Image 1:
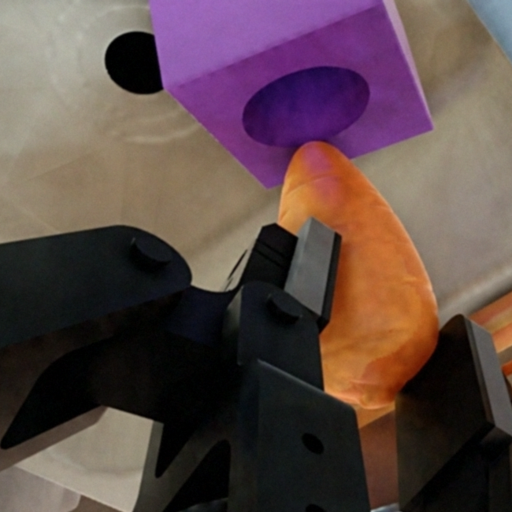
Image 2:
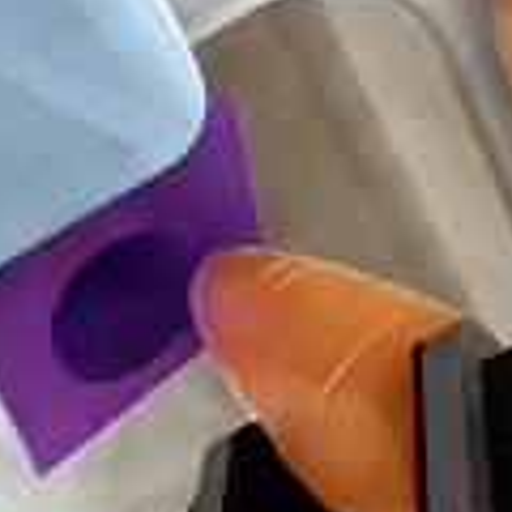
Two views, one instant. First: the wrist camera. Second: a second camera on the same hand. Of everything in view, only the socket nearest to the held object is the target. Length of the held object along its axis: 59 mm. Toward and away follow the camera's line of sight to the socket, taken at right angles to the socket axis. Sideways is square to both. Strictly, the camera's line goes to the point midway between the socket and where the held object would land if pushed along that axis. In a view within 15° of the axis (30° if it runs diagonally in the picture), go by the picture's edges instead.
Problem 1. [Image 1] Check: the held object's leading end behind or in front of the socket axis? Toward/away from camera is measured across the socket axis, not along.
Behind

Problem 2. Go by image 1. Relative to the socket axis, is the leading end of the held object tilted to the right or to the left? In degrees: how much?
Left, 1.2 degrees

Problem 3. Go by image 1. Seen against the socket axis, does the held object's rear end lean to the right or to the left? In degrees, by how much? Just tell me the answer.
Right, 1.2 degrees
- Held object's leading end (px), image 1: x=313, y=145
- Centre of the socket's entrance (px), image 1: x=307, y=110
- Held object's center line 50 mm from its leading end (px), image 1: x=370, y=361
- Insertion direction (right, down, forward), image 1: [-0.21, -0.92, 0.34]
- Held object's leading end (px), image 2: x=204, y=271
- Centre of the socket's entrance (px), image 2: x=130, y=306
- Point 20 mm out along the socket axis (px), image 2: x=216, y=377
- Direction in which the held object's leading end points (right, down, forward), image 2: [-0.70, -0.41, 0.59]
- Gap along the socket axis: 0.3 mm
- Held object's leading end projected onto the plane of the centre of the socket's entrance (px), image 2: x=203, y=270
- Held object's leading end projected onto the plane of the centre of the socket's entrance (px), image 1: x=313, y=144

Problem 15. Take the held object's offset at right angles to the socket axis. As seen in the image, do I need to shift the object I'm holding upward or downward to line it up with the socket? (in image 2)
downward
